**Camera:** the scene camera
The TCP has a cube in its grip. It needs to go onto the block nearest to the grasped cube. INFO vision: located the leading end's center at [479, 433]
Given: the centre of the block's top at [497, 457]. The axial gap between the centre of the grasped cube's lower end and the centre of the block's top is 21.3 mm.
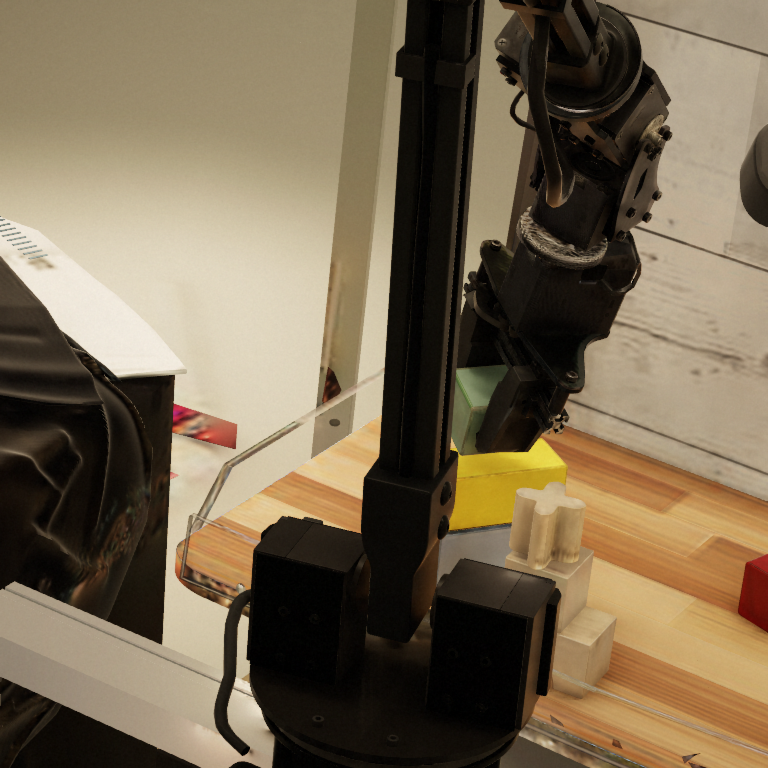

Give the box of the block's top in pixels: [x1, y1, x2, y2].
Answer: [426, 436, 569, 480]
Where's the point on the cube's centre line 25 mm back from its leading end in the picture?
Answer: [490, 392]
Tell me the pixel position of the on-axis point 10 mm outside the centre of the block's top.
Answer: [500, 439]
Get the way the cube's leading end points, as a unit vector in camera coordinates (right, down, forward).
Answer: [-0.17, 0.74, 0.64]
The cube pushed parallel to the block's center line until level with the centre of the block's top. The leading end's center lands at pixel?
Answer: [474, 474]
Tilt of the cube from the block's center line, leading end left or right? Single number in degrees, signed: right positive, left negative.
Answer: -6.1
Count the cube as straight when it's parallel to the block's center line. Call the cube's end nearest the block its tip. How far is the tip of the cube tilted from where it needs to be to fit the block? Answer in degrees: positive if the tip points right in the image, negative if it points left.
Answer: -6.1°
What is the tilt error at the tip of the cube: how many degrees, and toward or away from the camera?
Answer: 12.9° away from the camera
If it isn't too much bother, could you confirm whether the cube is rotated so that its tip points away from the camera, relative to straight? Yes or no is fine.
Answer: Yes
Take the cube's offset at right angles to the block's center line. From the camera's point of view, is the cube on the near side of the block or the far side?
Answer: The near side.
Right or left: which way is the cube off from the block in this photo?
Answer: It's off to the left.
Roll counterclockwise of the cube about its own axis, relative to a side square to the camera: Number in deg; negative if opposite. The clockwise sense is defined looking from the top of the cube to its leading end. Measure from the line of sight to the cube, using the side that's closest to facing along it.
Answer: 29.6
